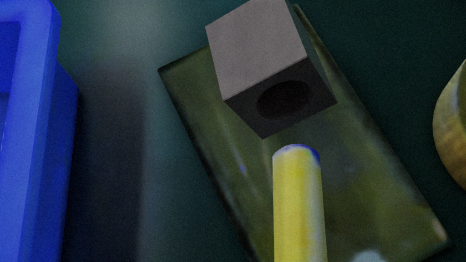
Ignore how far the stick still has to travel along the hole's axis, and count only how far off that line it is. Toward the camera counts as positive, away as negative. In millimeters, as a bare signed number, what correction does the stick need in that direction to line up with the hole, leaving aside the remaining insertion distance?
14.0
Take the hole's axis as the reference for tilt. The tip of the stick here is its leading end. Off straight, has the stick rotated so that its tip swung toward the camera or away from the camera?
Toward the camera
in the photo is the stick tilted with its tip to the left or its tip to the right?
right
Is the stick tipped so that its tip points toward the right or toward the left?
Its tip points toward the right.
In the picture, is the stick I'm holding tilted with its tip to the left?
No
